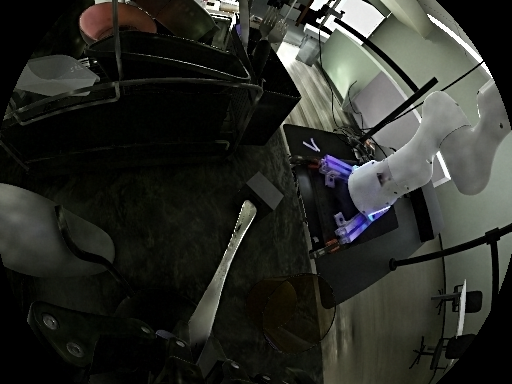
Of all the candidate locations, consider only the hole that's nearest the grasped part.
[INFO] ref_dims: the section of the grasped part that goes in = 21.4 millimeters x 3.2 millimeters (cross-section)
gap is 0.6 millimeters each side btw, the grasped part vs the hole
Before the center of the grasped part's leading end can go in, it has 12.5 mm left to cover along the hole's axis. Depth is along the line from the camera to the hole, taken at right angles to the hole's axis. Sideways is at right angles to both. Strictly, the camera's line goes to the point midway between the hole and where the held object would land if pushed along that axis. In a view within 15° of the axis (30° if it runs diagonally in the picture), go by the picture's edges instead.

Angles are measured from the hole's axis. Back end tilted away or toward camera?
toward

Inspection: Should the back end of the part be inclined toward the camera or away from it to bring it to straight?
The back end should be inclined 12° away from the camera.

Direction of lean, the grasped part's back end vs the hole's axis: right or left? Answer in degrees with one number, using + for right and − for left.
11

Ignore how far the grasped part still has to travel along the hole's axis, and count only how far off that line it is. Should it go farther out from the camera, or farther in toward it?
Farther out from the camera, 3.1 mm.

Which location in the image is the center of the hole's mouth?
(255, 200)

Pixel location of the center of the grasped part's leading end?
(251, 203)

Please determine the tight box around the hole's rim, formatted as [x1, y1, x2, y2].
[249, 193, 261, 205]

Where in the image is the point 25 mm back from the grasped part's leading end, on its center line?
(246, 215)

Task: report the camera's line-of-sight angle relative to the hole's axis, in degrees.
46

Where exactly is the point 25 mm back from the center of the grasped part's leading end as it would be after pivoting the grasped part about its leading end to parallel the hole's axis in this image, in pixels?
(241, 214)

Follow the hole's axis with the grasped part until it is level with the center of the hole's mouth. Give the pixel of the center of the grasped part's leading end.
(256, 198)
